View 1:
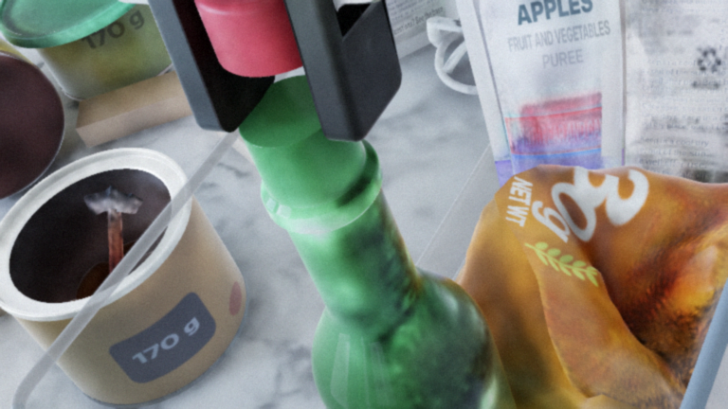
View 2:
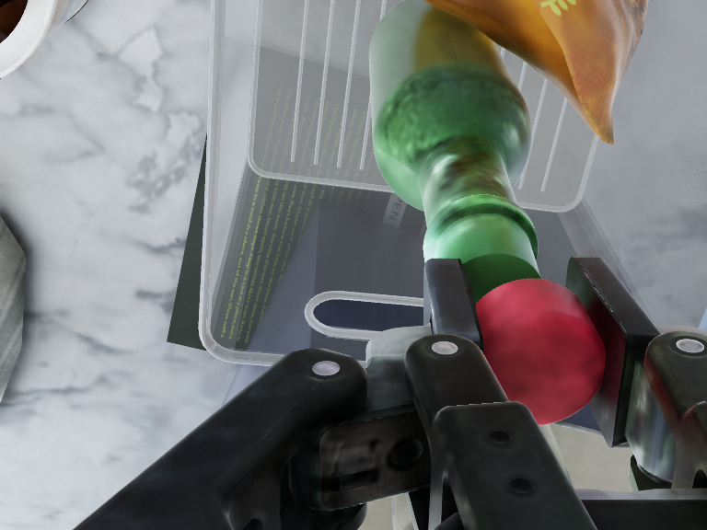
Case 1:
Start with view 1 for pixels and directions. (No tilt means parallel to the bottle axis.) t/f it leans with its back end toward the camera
false
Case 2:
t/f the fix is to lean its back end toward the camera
true
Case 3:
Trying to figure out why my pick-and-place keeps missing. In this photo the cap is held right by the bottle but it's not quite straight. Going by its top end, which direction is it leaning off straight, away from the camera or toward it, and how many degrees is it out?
Away from the camera, 2.3°
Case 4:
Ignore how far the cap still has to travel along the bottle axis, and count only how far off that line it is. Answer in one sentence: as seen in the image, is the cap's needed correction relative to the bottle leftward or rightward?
Its needed correction is leftward.
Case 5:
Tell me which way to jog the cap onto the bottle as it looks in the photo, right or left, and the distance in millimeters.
Left, 4 millimeters
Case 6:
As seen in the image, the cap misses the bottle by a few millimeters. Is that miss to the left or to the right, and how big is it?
To the right, 4 mm
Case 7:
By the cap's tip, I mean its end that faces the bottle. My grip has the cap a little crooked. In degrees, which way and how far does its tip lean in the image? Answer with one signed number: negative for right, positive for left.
4.0°
